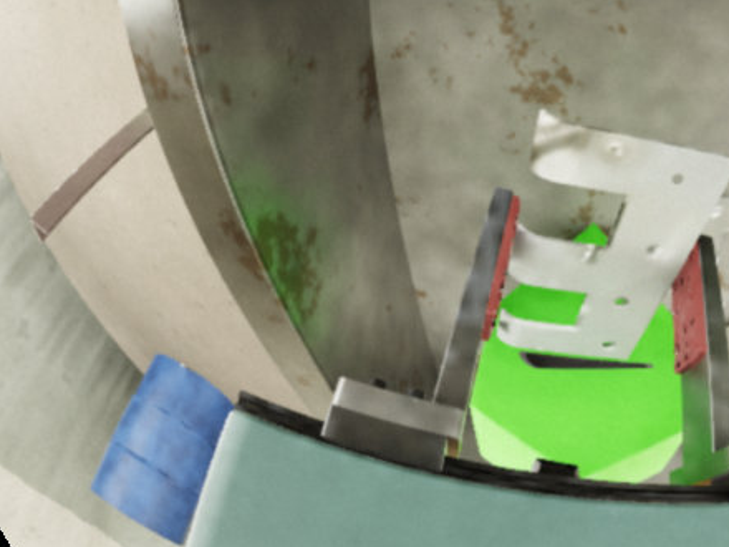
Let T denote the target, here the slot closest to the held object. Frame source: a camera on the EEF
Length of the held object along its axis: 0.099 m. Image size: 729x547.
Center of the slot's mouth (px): (585, 366)
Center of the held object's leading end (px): (562, 351)
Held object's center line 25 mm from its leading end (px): (576, 315)
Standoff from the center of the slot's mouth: 25 mm
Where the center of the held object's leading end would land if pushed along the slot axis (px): (558, 382)
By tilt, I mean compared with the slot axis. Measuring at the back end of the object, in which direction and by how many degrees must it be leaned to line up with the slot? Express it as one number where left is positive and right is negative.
+8°
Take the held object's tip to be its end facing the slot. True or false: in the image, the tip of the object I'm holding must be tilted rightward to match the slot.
True
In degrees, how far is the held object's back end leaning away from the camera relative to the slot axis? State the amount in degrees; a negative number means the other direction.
-2
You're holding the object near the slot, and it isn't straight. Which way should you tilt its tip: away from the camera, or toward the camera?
toward
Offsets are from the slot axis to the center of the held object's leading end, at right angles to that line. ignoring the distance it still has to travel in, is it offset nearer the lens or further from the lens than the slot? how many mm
nearer the lens, 11 mm
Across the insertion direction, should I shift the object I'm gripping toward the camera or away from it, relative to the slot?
I should shift it away from the camera.
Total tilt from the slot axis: 8 degrees
